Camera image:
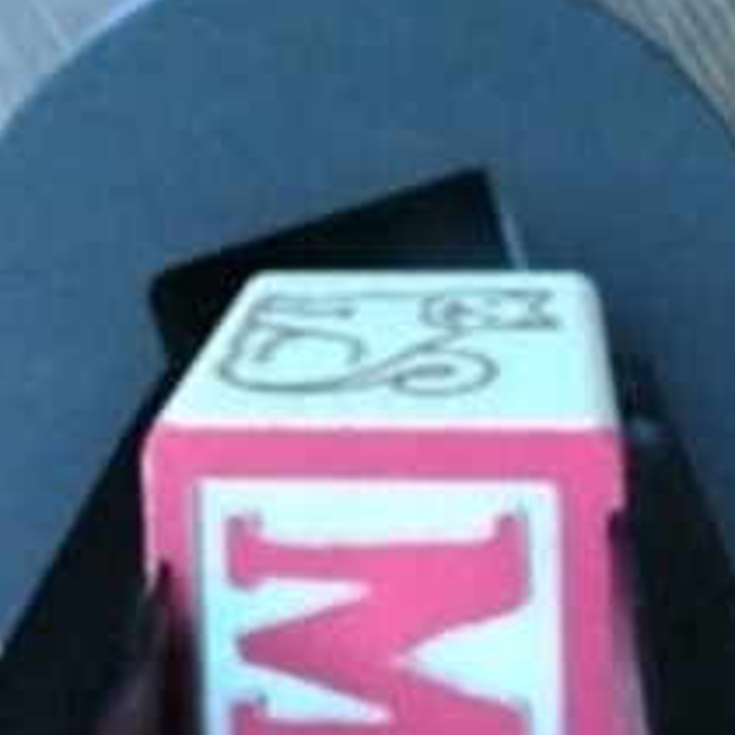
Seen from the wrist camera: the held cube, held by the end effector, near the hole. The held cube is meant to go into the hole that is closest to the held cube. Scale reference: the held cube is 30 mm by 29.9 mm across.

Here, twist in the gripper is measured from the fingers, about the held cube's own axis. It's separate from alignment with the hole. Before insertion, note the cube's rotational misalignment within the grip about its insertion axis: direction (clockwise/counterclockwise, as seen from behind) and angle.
Clockwise, 2°
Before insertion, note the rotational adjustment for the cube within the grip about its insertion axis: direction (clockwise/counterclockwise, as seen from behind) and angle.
Counterclockwise, 2°
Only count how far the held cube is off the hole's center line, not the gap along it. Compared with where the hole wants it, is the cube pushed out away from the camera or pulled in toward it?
Pulled in
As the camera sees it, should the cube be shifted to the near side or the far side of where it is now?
the far side
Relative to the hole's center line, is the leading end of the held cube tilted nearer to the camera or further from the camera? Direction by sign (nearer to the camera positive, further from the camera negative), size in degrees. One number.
-3
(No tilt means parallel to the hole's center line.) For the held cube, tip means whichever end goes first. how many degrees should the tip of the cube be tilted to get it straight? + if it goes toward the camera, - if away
+3°
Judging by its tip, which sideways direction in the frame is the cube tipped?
Right
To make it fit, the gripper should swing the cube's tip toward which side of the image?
Left
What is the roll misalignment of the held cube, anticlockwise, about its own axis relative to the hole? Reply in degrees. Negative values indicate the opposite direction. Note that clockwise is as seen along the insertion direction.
-16
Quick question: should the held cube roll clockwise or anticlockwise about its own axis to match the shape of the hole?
anticlockwise
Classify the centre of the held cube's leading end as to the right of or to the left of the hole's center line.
right
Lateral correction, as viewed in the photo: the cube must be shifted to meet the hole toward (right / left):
Left
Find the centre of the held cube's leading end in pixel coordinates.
[423, 445]
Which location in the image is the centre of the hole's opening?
[373, 387]
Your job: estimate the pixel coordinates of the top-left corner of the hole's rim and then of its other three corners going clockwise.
[139, 277], [493, 160], [595, 491], [253, 612]
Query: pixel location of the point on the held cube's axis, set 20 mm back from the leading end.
[401, 569]
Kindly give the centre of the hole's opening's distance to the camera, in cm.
13.7 cm
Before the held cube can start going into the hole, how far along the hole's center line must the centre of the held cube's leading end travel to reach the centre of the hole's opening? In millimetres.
16.7 mm
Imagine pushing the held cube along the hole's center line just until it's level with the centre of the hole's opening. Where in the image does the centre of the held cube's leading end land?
[407, 366]
